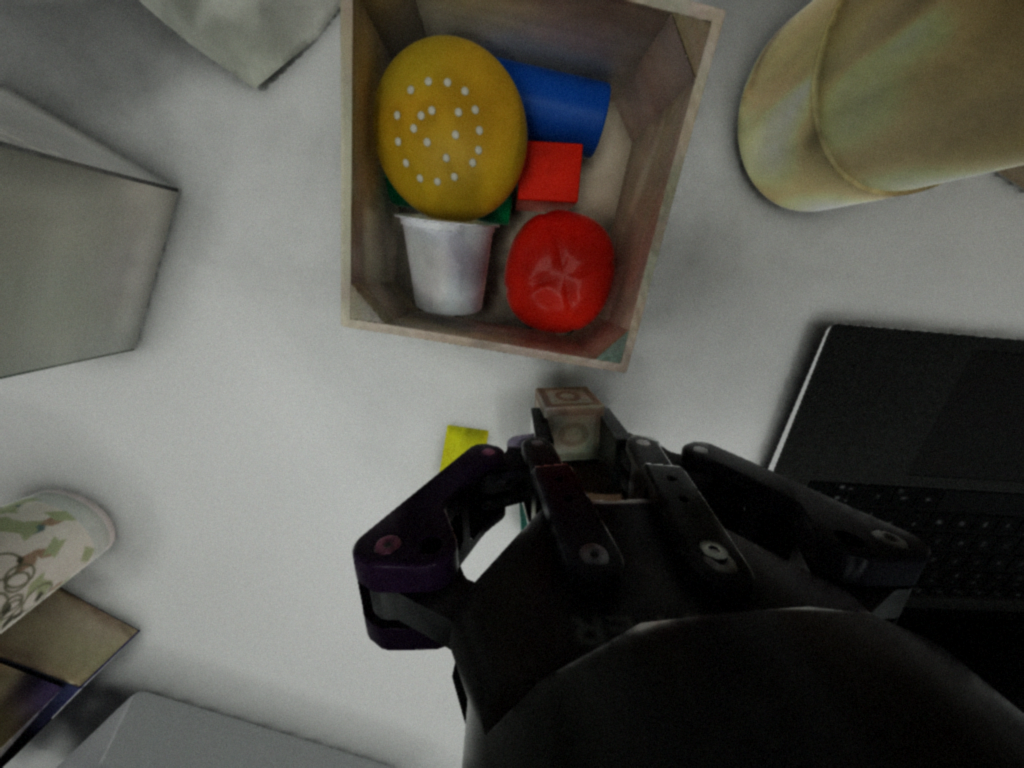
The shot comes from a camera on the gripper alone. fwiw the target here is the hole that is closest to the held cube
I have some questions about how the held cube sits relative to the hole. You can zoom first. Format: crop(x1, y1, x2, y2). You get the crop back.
crop(500, 360, 690, 550)
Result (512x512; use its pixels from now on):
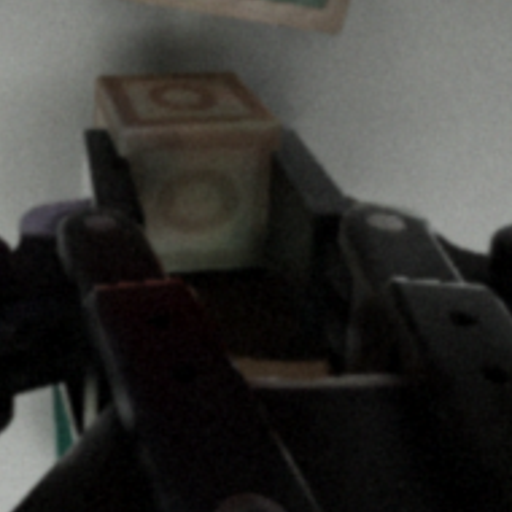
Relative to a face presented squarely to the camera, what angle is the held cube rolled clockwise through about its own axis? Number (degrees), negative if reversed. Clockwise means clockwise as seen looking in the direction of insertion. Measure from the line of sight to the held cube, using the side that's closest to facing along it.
-15
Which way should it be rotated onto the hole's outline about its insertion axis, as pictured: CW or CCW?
CW
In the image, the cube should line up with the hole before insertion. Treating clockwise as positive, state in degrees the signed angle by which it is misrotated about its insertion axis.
-5°
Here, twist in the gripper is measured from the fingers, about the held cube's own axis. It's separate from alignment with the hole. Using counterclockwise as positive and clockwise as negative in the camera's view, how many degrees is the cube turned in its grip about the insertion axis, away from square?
+5°
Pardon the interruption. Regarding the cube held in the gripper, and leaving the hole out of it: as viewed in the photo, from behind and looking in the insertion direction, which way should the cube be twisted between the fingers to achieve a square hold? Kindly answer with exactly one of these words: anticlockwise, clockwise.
clockwise
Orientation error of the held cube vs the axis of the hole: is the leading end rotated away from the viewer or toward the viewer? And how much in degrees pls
0°
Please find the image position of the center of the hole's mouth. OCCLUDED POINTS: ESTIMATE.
[249, 246]
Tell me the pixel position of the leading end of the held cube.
[175, 233]
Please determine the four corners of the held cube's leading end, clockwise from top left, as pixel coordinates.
[92, 203], [225, 196], [271, 268], [116, 277]
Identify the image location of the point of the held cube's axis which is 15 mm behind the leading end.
[179, 164]
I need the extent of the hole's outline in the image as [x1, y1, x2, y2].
[162, 210, 350, 289]
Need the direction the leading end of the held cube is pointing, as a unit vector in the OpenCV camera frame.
[0.01, 0.95, 0.32]
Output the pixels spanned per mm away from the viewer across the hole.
2.5
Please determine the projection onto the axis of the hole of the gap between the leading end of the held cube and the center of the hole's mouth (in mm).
2
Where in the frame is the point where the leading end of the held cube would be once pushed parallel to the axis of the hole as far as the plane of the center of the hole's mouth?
[175, 244]
